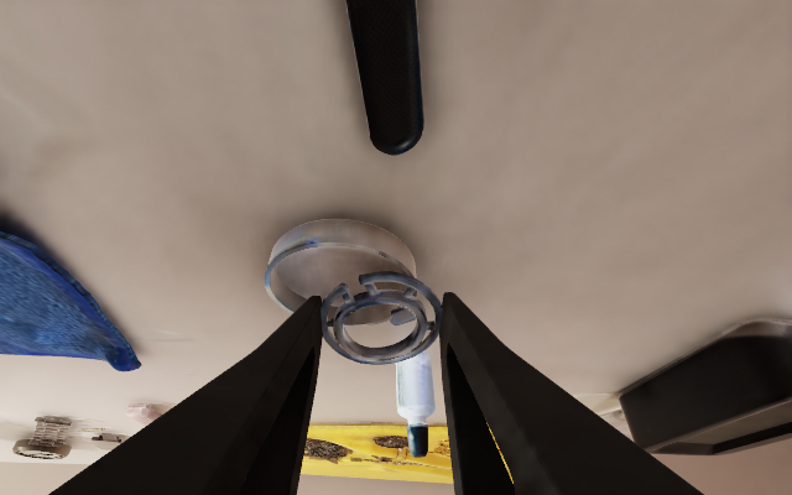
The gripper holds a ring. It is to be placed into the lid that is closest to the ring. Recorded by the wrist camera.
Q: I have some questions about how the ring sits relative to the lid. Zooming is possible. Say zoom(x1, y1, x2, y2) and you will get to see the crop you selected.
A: zoom(200, 75, 620, 495)
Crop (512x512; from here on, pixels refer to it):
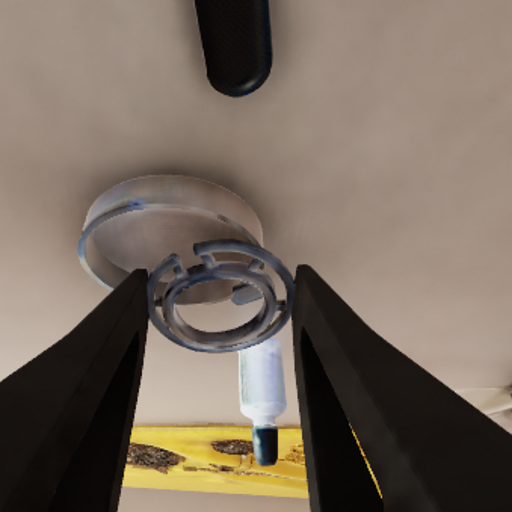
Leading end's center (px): [218, 297]
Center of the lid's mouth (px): [172, 263]
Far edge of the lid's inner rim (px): [172, 304]
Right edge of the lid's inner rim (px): [258, 268]
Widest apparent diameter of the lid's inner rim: 173 px
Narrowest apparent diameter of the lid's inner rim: 95 px
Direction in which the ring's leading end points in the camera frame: [-0.01, -0.58, 0.82]
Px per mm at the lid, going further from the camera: 2.1
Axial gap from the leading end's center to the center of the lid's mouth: 7.2 mm
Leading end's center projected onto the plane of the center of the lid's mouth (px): [218, 273]
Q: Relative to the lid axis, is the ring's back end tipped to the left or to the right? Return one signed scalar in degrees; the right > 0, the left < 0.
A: -1
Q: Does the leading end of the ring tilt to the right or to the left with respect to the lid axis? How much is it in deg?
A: Right, 1°
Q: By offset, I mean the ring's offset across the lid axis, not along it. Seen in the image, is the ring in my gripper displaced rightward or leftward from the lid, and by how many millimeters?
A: Rightward, 12.2 mm
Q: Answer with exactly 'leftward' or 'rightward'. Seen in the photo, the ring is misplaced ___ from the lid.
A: rightward
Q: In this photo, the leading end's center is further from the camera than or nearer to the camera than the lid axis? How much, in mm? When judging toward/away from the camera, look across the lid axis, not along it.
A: Further, 3.4 mm
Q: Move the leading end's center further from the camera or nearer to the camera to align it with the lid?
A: Nearer
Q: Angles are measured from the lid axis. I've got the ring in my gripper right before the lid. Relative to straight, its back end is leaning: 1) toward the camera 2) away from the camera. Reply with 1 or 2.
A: 1
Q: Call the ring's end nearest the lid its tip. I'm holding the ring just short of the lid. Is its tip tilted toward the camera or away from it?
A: Away from the camera.
